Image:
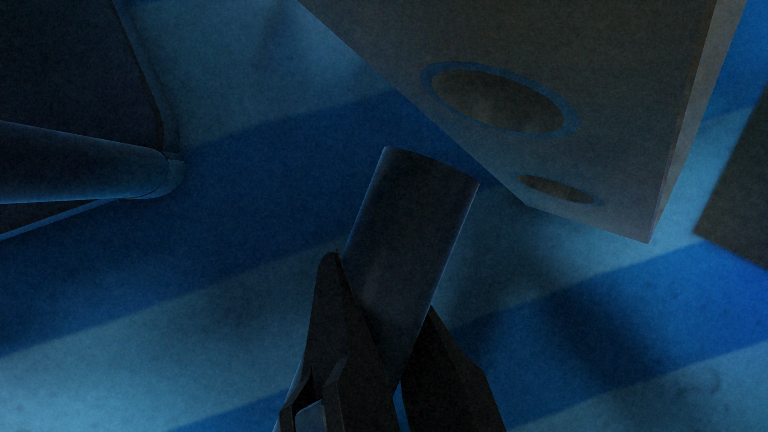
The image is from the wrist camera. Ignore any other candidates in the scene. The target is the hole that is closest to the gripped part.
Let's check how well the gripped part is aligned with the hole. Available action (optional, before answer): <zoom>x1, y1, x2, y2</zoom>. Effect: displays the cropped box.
<zoom>320, 0, 730, 410</zoom>
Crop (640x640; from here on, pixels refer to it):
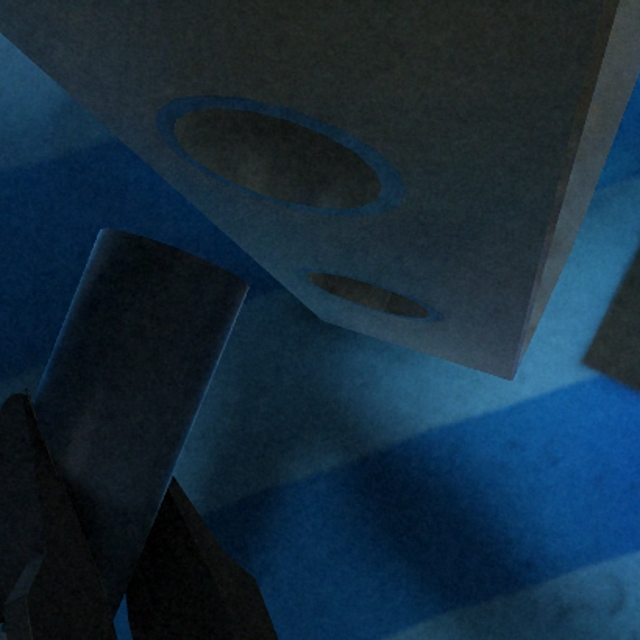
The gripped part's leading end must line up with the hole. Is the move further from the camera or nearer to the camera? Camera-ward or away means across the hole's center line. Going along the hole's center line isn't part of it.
Nearer
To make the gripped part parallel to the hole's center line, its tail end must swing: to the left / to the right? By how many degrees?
Left, 1°
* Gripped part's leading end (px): (173, 260)
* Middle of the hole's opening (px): (271, 164)
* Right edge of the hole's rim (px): (374, 201)
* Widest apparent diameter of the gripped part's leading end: 159 px
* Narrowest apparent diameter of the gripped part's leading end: 22 px
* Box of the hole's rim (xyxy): [174, 108, 382, 208]
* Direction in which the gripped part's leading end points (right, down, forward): [0.37, -0.93, -0.04]
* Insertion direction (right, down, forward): [0.38, -0.92, -0.05]
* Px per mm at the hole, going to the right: 7.2
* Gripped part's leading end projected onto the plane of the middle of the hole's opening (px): (208, 175)
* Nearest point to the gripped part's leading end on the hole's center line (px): (228, 266)
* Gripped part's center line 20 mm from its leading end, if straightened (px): (128, 368)
